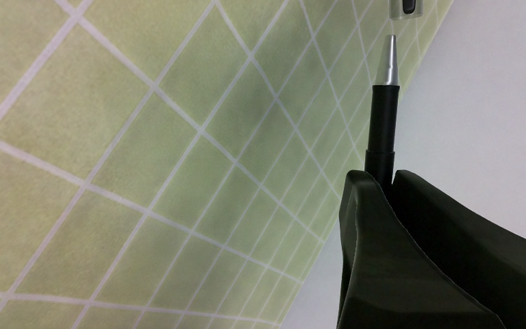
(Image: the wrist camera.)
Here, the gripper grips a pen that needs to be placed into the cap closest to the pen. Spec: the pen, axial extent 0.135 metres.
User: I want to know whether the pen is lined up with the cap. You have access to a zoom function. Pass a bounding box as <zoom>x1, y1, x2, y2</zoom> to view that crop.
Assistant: <zoom>320, 0, 480, 160</zoom>
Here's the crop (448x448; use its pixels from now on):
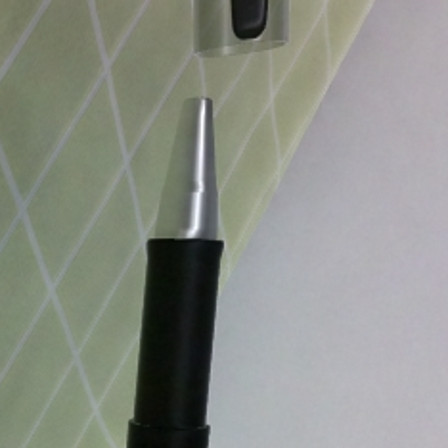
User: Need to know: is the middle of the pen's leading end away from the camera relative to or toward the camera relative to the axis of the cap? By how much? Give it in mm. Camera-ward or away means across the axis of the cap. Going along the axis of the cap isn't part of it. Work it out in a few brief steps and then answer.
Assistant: Leading end at [197, 98], cap at [240, 49]
Gap along the axis ≈ 4.6 mm
Pushed straight in, it lands at [197, 55]
Its miss has a component of 0.1 px away from the camera
Scale that way ≈ 1.11 px/mm
Offset = 0.1 / 1.11 = 0.1 mm
Answer: 0.1 mm away
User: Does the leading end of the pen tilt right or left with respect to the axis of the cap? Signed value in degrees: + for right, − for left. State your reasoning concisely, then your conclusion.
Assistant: Leading end at [197, 98]
30 mm back along its center line: [173, 366]
If it were straight, that would be at [199, 365]
The difference has a component of 24.9 px left
At about 8.91 px/mm, that's 24.9 / 8.91 = 2.8 mm
Its tail end leans asin(2.8 / 30) = 5° that way, so its leading end points right
Answer: 5
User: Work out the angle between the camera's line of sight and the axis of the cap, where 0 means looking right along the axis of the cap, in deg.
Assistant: 83
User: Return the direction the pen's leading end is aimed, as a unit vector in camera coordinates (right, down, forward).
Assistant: [0.02, -0.98, -0.20]
